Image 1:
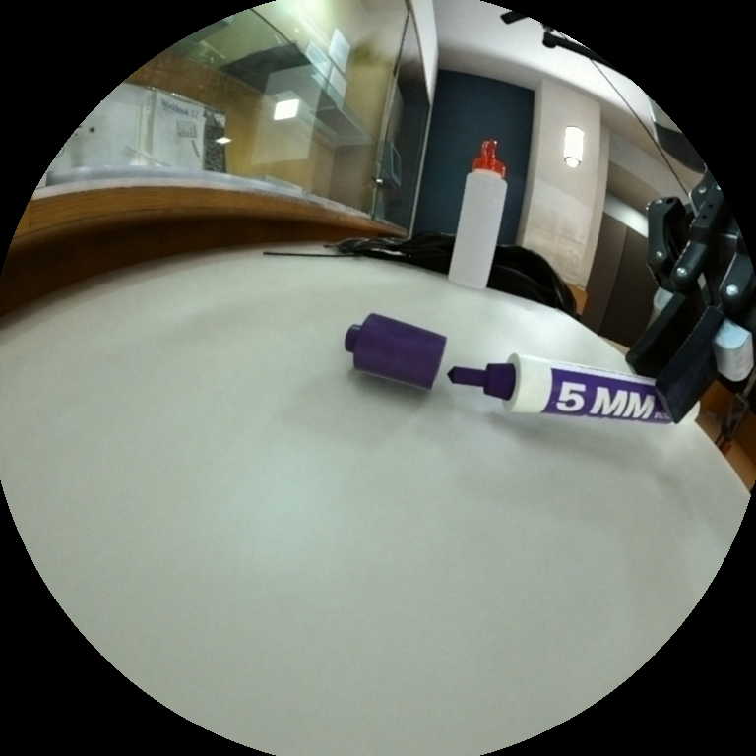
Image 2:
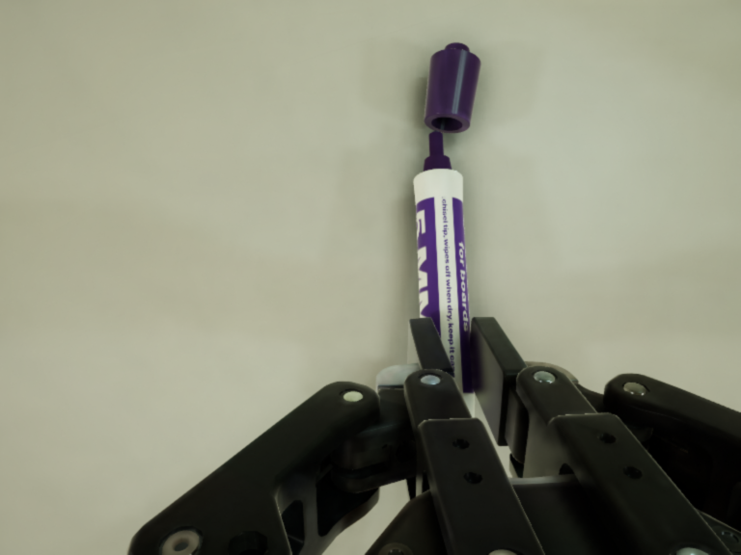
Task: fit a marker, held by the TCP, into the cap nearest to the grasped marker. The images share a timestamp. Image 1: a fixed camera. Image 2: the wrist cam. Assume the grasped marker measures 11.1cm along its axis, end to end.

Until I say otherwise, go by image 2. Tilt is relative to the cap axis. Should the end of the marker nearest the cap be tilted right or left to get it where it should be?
right
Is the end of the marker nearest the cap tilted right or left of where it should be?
left
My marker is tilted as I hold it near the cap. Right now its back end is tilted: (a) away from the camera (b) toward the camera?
b
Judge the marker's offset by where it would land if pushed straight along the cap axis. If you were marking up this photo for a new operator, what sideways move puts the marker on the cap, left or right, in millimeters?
Right, 4 mm
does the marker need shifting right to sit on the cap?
yes
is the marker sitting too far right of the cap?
no
